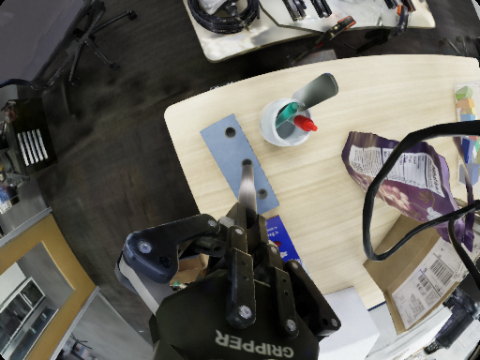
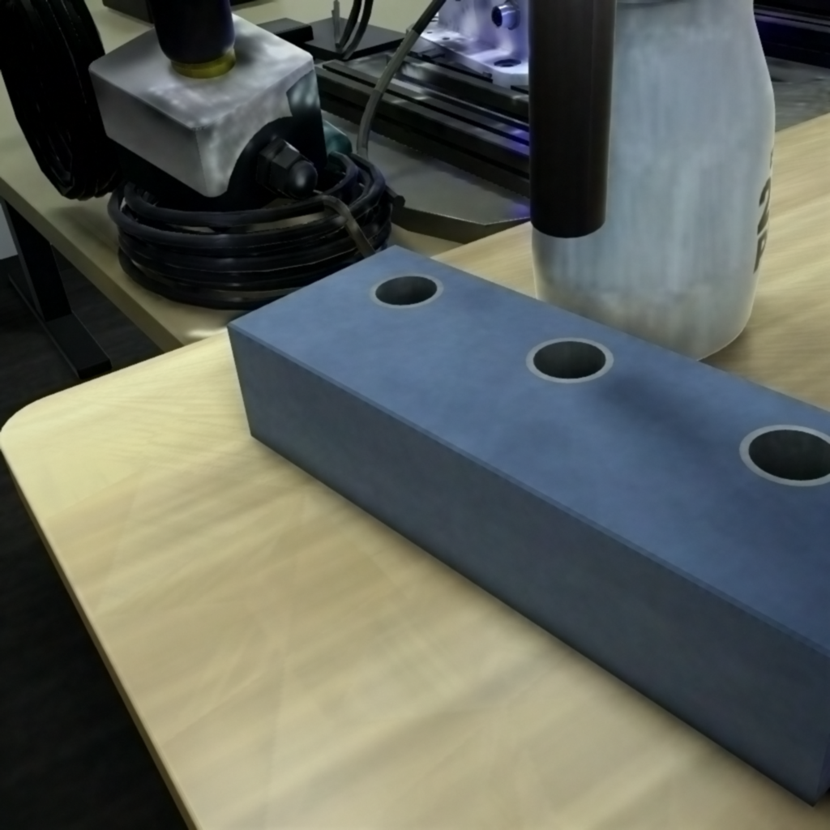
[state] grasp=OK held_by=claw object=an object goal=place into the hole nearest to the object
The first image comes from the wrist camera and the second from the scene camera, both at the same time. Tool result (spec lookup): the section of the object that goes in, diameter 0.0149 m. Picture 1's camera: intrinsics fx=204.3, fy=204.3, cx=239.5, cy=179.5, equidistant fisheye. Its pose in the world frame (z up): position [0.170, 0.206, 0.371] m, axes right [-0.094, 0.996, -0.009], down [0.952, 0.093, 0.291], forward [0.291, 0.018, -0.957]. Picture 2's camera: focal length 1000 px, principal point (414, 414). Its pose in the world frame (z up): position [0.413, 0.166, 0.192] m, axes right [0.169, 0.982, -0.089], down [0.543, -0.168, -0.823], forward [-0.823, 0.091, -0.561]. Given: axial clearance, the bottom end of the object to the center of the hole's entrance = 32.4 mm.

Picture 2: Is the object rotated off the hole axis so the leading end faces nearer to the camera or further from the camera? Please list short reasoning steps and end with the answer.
Leading end at (567, 219)
30 mm back along its center line: (570, 72)
If it were straight, that would be at (567, 65)
The difference has a component of 5.6 px nearer to the camera
At about 1.59 px/mm, that's 5.6 / 1.59 = 3.5 mm
Its rear end leans asin(3.5 / 30) = 7° that way, so its leading end points further from the camera
So: Further
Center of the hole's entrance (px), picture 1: (247, 164)
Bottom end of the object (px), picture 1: (247, 169)
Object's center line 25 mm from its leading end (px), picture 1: (247, 177)
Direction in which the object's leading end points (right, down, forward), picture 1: [0.04, -0.40, 0.92]
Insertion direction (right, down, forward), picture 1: [0.01, -0.29, 0.96]
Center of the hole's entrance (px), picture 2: (569, 359)
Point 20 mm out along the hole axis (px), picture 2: (569, 276)
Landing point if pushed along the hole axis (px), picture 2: (568, 359)
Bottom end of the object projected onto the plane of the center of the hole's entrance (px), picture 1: (246, 164)

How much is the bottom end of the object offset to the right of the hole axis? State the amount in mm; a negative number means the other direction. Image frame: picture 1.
-0.2

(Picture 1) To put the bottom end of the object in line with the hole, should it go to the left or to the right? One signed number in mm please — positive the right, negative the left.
0.2
